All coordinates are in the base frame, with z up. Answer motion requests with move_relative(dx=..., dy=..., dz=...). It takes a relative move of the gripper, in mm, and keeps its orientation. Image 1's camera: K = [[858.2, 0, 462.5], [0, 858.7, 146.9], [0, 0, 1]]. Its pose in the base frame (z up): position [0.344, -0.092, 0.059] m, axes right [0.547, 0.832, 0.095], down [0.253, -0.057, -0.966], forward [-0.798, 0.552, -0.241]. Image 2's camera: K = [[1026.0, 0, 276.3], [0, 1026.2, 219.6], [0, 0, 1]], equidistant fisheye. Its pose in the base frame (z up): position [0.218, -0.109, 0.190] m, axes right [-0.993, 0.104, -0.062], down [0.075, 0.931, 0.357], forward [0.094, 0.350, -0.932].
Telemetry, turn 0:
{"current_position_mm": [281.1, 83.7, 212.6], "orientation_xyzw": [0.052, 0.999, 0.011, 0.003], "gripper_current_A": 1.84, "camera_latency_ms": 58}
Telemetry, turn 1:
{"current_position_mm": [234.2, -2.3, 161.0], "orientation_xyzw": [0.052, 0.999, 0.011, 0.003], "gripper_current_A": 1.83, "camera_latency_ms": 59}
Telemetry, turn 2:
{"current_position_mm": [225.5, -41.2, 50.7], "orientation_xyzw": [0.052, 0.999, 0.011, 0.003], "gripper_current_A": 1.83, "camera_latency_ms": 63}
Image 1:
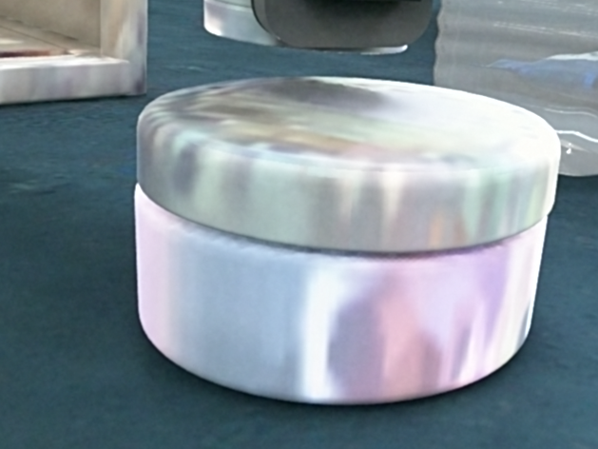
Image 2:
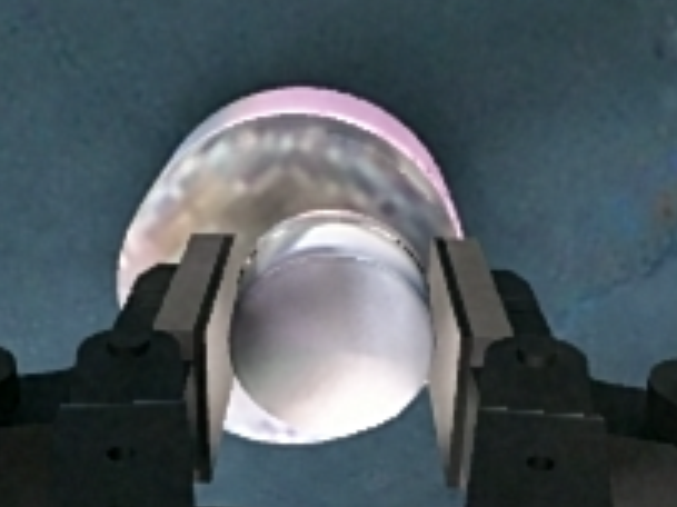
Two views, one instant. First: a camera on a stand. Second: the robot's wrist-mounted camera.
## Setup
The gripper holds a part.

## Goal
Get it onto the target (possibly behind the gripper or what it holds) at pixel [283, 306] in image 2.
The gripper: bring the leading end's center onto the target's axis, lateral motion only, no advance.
move_relative(dx=9.0, dy=5.3, dz=0.0)

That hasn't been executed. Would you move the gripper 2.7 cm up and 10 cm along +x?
move_relative(dx=100.0, dy=0.0, dz=27.0)
